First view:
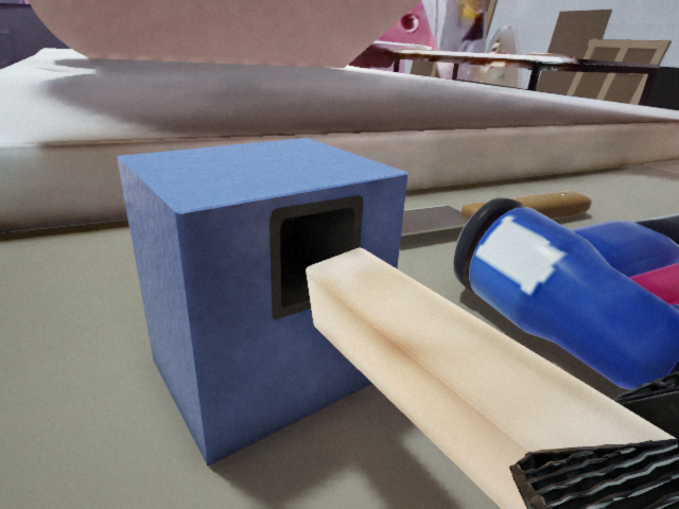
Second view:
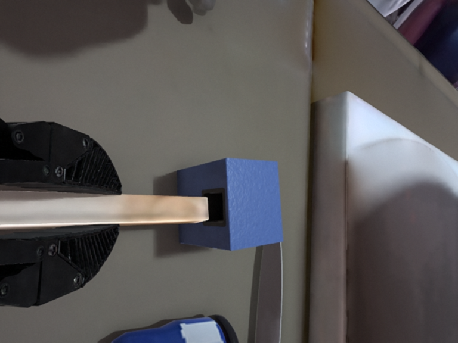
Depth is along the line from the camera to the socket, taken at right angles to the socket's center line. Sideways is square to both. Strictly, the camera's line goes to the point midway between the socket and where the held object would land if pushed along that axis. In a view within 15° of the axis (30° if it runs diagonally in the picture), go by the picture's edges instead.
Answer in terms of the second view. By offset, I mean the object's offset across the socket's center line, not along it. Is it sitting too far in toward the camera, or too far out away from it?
Too far out away from it
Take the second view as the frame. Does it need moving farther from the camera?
No.
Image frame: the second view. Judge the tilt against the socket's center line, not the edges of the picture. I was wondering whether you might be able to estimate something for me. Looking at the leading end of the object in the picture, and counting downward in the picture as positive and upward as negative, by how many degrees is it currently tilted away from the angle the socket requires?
+3.3°
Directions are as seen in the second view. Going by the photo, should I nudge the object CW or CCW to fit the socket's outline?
Nudge it 8.7° CW.
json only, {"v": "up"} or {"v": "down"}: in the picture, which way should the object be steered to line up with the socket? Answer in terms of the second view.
{"v": "up"}
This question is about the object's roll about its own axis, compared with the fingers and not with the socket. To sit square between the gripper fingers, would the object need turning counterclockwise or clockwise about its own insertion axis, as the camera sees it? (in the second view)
Clockwise
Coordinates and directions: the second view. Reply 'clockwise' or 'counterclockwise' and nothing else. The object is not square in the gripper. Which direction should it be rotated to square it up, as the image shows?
clockwise
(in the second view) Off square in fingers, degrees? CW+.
-9.8°
